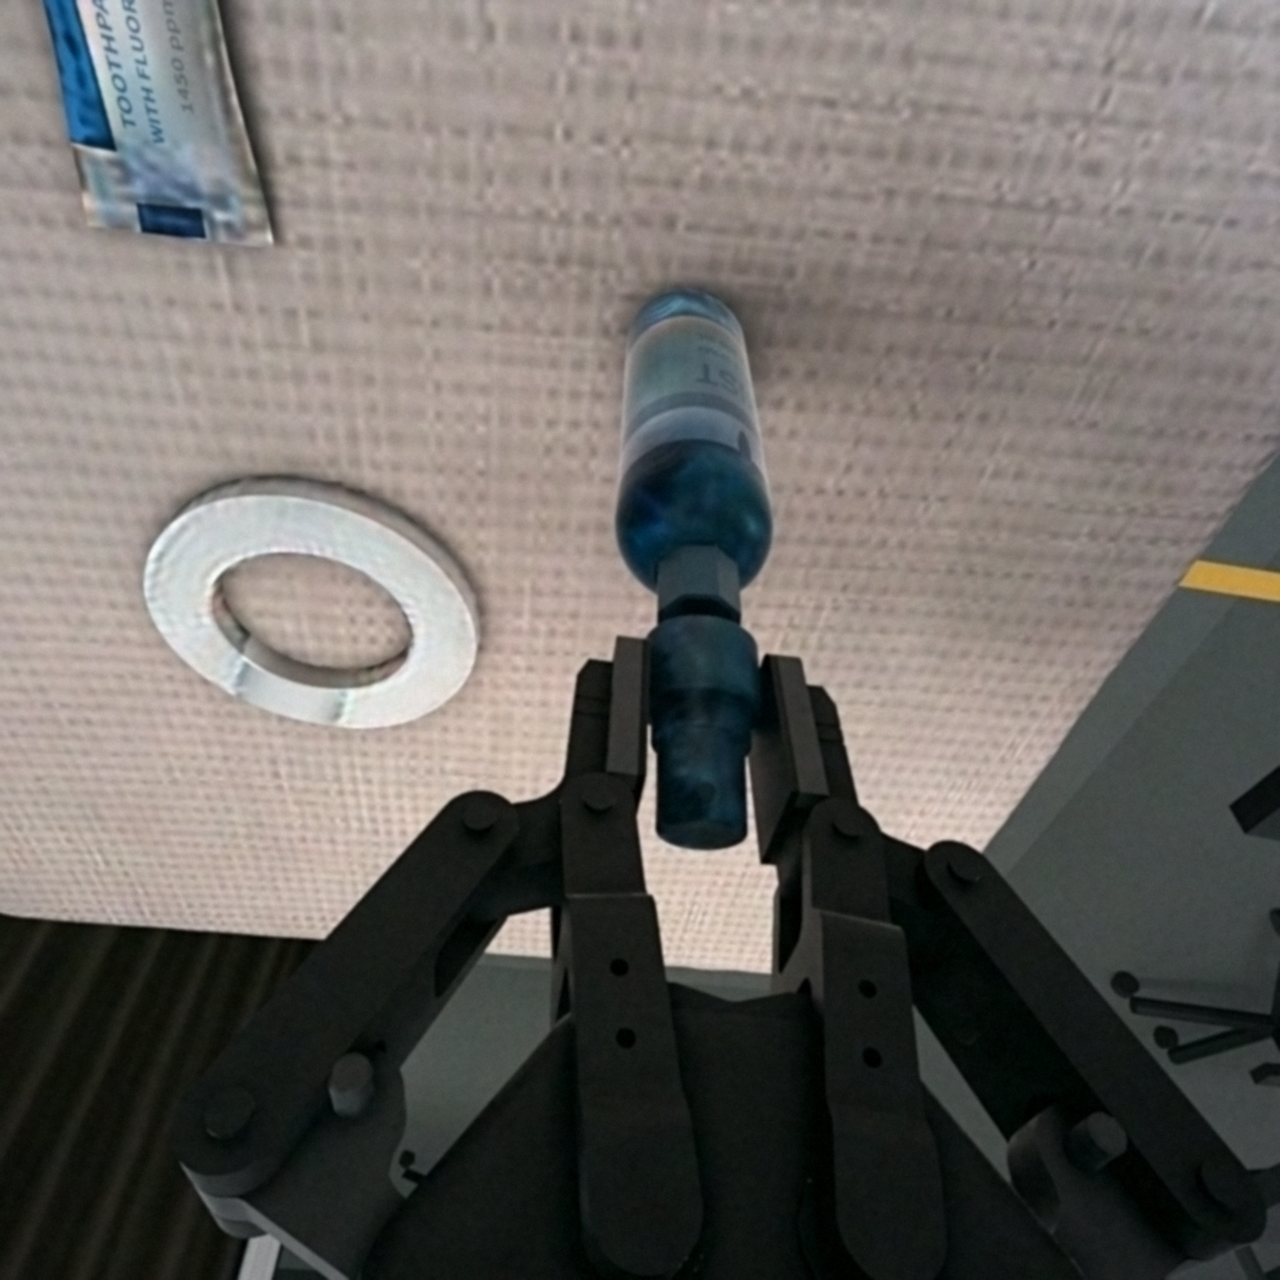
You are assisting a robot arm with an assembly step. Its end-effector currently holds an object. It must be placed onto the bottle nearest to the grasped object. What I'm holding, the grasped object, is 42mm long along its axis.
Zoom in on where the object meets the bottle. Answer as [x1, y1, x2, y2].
[470, 560, 900, 990]
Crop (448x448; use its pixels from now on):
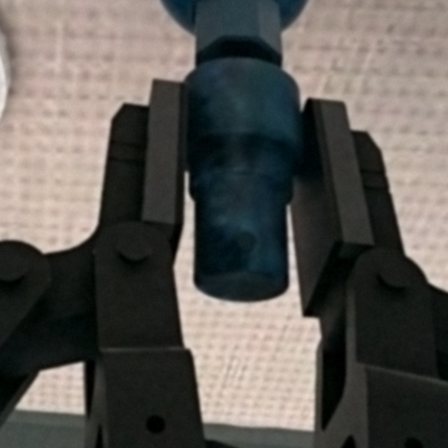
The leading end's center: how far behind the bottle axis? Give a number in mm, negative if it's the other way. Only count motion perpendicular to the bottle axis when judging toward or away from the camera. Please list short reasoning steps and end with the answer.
Leading end at (240, 90), bottle at (238, 69)
Gap along the axis ≈ 3.6 mm
Pushed straight on, it lands at (239, 77)
Its miss has a component of 8.2 px away from the viewer
Scale that way ≈ 3.57 px/mm
Offset = 8.2 / 3.57 = 2.3 mm
So: 2.3
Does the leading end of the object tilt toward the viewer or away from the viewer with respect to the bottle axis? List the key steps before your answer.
If it were straight, the object would be seen about 44° from end-on
It's seen about 56° from end-on
Its tail end leans 56 - 44 = 12° away from the viewer, so its leading end points toward the viewer
So: Toward
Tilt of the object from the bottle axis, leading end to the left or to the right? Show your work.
Leading end at (240, 90)
30 mm back along its center line: (237, 225)
If it were straight, that would be at (245, 206)
The difference has a component of 9.2 px to the left
At about 5.53 px/mm, that's 9.2 / 5.53 = 1.7 mm
Its tail end leans asin(1.7 / 30) = 3° that way, so its leading end points to the right
So: Right
